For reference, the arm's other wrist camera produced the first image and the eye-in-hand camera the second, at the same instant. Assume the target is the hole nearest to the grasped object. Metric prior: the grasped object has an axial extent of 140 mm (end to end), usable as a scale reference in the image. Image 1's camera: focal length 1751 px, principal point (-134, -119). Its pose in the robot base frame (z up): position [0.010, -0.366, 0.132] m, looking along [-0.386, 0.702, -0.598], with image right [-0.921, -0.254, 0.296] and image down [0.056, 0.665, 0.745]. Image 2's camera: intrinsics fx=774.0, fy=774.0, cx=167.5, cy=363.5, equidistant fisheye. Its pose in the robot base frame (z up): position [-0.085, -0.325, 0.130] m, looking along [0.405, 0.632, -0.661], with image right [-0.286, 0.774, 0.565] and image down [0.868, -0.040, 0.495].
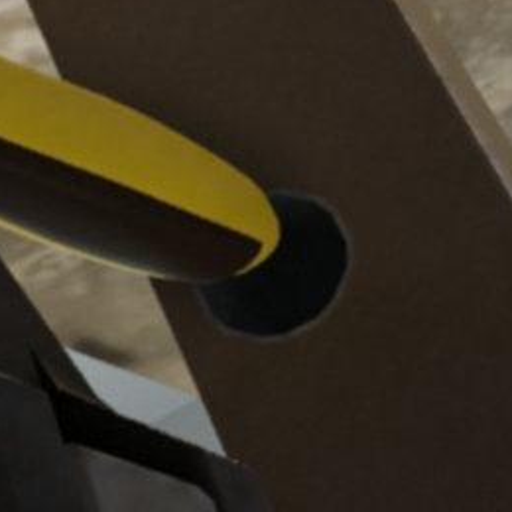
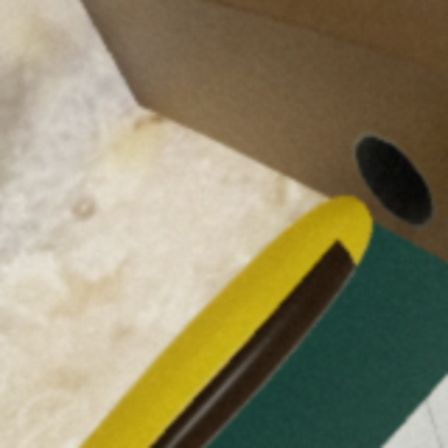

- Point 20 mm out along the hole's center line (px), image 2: (272, 295)
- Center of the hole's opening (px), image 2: (393, 181)
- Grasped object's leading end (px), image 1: (252, 245)

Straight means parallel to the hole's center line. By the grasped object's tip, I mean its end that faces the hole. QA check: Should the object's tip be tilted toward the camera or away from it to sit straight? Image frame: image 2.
The tip should be tilted 6.4° away from the camera.
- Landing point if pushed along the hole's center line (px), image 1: (274, 261)
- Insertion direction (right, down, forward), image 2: [0.73, -0.67, 0.12]
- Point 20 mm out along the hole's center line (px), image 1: (179, 201)
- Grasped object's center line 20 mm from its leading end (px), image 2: (242, 337)

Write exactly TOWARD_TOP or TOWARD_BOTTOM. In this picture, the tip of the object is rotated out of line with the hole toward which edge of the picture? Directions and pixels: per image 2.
TOWARD_TOP
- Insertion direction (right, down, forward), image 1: [0.52, 0.40, 0.76]
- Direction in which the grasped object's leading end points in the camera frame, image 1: [0.62, 0.34, 0.70]
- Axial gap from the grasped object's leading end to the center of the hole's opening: 5.4 mm
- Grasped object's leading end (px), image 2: (361, 207)
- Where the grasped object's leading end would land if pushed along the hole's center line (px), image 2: (392, 179)

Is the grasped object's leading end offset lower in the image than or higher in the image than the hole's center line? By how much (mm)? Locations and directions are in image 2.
Higher, 0.3 mm
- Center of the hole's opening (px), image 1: (271, 264)

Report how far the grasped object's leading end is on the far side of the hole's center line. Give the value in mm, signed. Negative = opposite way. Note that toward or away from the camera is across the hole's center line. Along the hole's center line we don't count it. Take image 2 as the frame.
-0.2
